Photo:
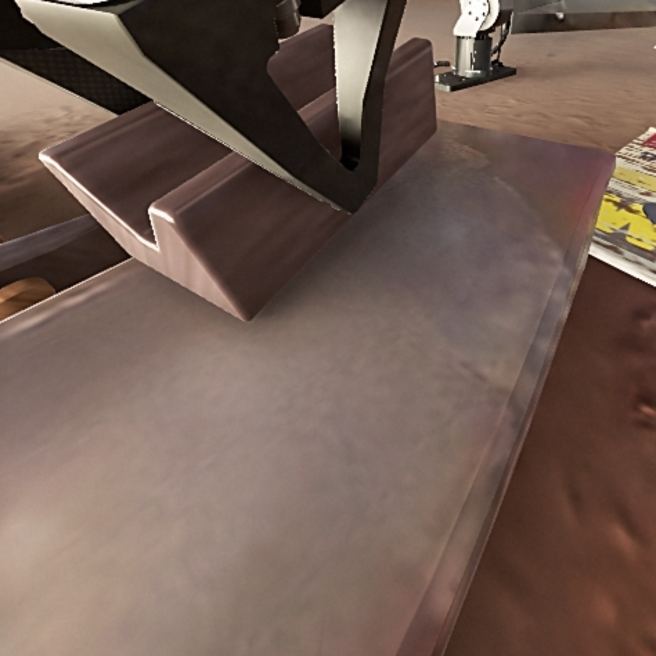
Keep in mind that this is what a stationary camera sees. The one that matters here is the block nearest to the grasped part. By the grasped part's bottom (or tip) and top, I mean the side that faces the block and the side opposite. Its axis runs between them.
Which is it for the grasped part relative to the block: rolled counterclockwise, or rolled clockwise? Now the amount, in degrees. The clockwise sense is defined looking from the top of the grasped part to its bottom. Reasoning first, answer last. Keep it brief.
Across its bottom, its midline runs from x=185, y=288 to x=387, y=120
Matched to the block, that would run from x=184, y=288 to x=387, y=120
So it's rolled about 0°
Final answer: 0°
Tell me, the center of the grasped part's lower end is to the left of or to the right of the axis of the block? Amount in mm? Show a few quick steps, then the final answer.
Bottom at x=309, y=185, block at x=388, y=223
Gap along the axis ≈ 11.5 mm
Pushed straight on, it lands at x=314, y=211
Its miss has a component of 72.5 px left
Scale that way ≈ 2.78 px/mm
Offset = 72.5 / 2.78 = 26.1 mm
Final answer: 26.1 mm left
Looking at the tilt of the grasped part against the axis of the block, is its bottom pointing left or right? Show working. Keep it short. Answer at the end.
Bottom at x=309, y=185
10 mm back along its center line: x=301, y=162
If it were straight, that would be at x=305, y=159
The difference has a component of 3.7 px left
At about 3.06 px/mm, that's 3.7 / 3.06 = 1.2 mm
Its top leans asin(1.2 / 10) = 7° that way, so its bottom points right
Final answer: right
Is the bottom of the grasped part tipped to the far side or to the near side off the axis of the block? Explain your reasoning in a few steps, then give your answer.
Bottom at x=309, y=185
10 mm back along its center line: x=301, y=162
If it were straight, that would be at x=305, y=159
The difference has a component of 2.0 px to the near side
At about 1.2 px/mm, that's 2.0 / 1.2 = 1.7 mm
Its top leans asin(1.7 / 10) = 10° that way, so its bottom points to the far side
Final answer: far side
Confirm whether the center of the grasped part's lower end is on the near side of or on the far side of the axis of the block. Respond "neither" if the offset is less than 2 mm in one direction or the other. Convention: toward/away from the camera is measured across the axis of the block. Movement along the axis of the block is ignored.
far side
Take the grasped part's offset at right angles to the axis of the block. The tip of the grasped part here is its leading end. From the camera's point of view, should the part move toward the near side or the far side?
Toward the near side.
